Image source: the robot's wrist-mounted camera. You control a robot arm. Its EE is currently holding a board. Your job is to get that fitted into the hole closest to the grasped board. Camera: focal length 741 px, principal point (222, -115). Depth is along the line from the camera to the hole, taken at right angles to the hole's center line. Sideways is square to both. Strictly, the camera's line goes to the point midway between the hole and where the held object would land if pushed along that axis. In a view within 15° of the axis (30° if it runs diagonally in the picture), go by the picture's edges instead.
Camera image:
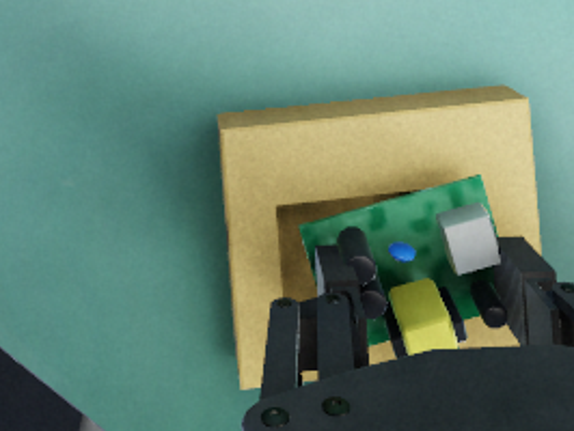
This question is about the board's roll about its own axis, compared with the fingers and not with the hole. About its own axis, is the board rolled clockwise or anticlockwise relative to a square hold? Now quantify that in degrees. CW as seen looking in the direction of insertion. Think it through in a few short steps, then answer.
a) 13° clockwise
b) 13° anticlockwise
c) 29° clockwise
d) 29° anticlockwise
Across its leading end, its midline runs from (317, 288) to (498, 238)
Square in the fingers, that would run from (313, 268) to (501, 259)
So it's rolled about 13° anticlockwise
So: b
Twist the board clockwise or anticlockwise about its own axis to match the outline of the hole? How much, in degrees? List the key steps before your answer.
Across its leading end, its midline runs from (317, 288) to (498, 238)
Matched to the hole, that would run from (314, 270) to (501, 257)
So it's rolled about 12° anticlockwise
So: clockwise, 12°
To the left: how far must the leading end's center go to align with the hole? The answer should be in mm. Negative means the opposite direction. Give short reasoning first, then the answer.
Leading end at (407, 263), hole at (370, 264)
Gap along the axis ≈ 9.4 mm
Pushed straight in, it lands at (396, 246)
Its miss has a component of 31.1 px to the right
Scale that way ≈ 3.73 px/mm
Offset = 31.1 / 3.73 = 8.3 mm
So: 8.3
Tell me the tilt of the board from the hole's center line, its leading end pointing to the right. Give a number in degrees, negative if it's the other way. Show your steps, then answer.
Leading end at (407, 263)
10 mm back along its center line: (417, 288)
If it were straight, that would be at (420, 284)
The difference has a component of 4.8 px to the left
At about 4.12 px/mm, that's 4.8 / 4.12 = 1.2 mm
Its tail end leans asin(1.2 / 10) = 7° that way, so its leading end points to the right
So: 7
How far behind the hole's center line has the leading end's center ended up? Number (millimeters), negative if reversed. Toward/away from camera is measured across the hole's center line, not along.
-0.2
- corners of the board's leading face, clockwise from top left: (298, 224), (479, 173), (516, 302), (336, 352)
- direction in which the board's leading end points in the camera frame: [0.01, -0.08, 1.00]
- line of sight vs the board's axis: 34°
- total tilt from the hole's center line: 7°
